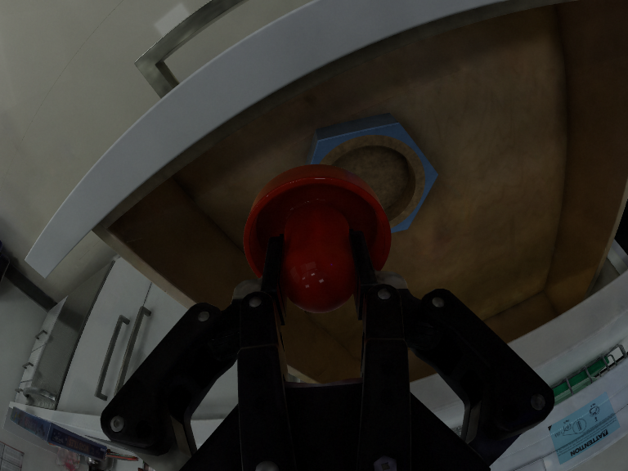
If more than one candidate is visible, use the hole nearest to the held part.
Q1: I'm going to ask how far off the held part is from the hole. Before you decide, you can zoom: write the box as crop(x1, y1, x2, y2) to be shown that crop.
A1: crop(120, 40, 510, 430)
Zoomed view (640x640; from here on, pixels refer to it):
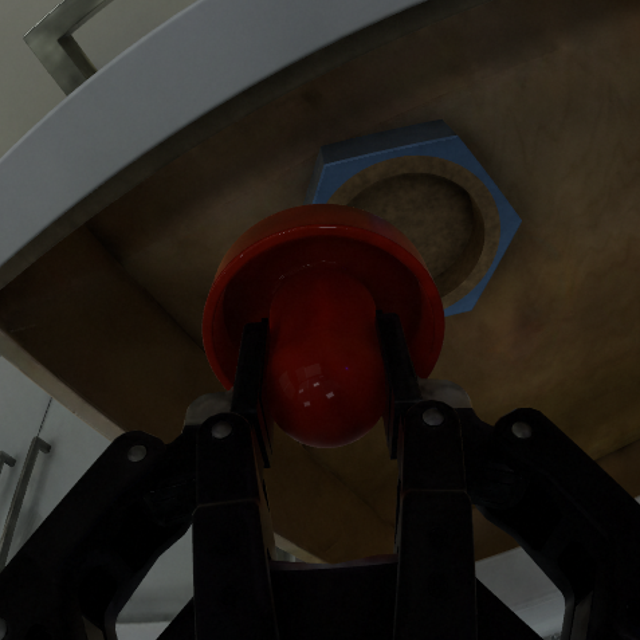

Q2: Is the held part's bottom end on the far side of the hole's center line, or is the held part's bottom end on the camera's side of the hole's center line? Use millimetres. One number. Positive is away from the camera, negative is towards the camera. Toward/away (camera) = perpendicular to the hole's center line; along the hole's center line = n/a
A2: -27

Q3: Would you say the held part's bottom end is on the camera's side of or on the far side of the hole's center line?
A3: camera's side

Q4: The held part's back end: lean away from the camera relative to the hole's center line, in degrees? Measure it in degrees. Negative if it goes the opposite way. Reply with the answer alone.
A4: -10
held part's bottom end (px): (322, 309)
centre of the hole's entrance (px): (409, 246)
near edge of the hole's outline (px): (394, 175)
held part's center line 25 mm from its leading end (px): (324, 352)
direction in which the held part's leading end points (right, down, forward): [-0.02, -0.52, 0.85]
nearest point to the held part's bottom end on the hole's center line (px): (444, 336)
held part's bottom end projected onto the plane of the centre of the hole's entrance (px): (312, 219)
